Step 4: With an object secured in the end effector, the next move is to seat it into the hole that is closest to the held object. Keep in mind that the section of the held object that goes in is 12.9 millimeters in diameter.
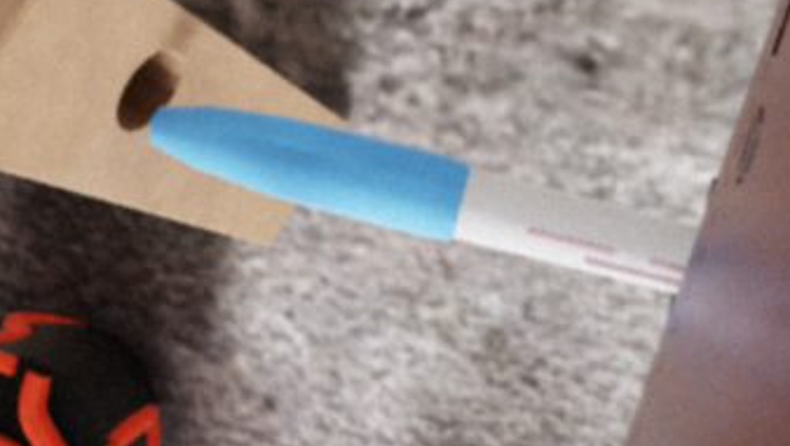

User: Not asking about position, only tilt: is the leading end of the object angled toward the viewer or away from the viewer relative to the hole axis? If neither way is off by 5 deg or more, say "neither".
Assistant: Toward
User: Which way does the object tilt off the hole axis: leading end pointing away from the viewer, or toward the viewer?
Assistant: Toward
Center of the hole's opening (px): (150, 90)
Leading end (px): (149, 123)
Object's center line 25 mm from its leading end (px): (312, 164)
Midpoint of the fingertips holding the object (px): (749, 261)
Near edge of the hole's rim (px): (130, 77)
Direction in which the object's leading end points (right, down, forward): [-0.96, -0.25, -0.12]
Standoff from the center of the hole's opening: 3.3 mm
